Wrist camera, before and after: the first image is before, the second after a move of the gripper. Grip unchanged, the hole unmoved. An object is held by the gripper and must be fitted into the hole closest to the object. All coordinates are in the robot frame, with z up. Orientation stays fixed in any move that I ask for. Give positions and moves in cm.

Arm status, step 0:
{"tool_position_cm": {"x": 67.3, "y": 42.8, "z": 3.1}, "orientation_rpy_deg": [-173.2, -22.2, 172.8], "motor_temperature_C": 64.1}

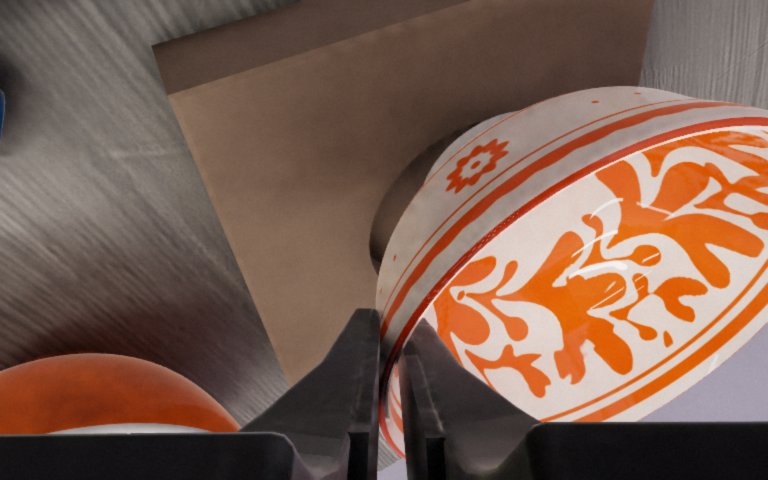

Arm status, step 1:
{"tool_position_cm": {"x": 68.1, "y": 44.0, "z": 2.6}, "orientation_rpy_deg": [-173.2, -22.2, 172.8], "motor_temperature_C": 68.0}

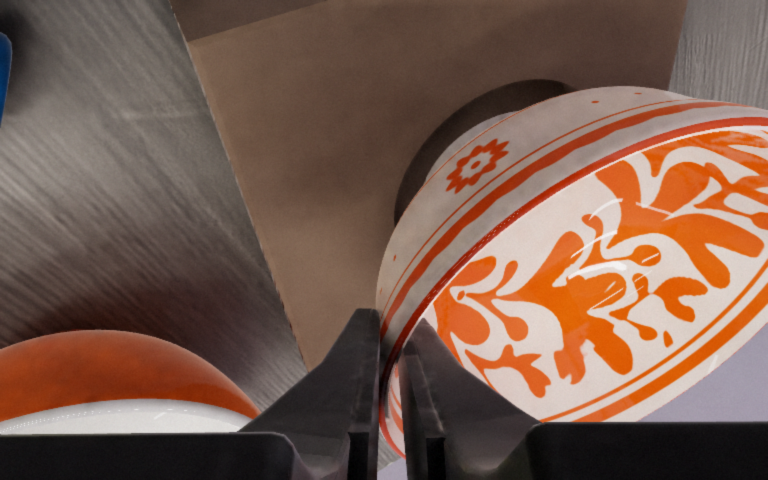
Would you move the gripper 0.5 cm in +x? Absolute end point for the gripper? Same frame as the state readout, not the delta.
{"x": 68.6, "y": 44.0, "z": 2.6}

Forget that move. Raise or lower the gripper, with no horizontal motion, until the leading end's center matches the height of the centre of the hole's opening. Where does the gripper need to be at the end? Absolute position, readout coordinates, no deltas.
{"x": 68.1, "y": 44.0, "z": 2.2}

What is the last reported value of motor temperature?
68.0 C

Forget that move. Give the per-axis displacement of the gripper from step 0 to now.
{"x": 0.8, "y": 1.2, "z": -0.5}
